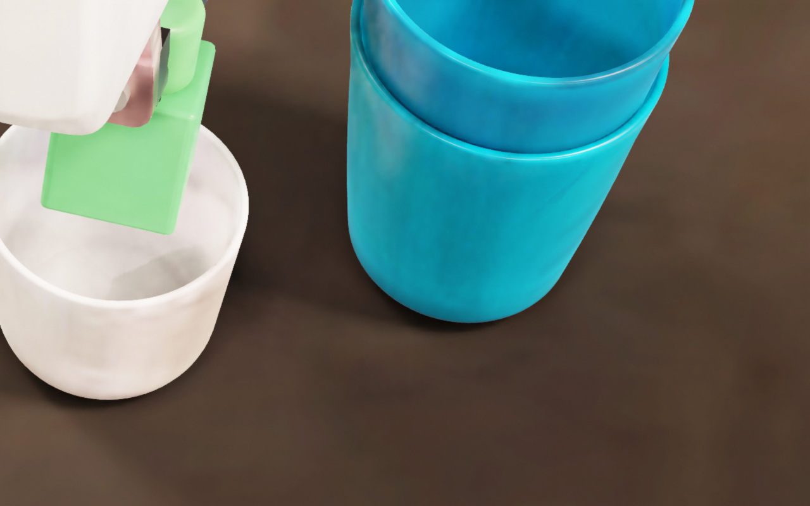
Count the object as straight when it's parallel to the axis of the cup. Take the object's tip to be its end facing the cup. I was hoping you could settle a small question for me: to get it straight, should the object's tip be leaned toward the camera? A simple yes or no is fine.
No

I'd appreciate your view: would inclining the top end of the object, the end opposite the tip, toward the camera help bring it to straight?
Yes

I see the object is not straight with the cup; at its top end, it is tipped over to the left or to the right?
It is tipped to the right.

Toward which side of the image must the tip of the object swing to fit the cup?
Right

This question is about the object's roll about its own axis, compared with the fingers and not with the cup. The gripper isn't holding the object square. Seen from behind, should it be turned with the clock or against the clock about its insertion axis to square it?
It should be turned with the clock.

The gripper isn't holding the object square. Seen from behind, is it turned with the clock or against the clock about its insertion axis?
It's turned against the clock.
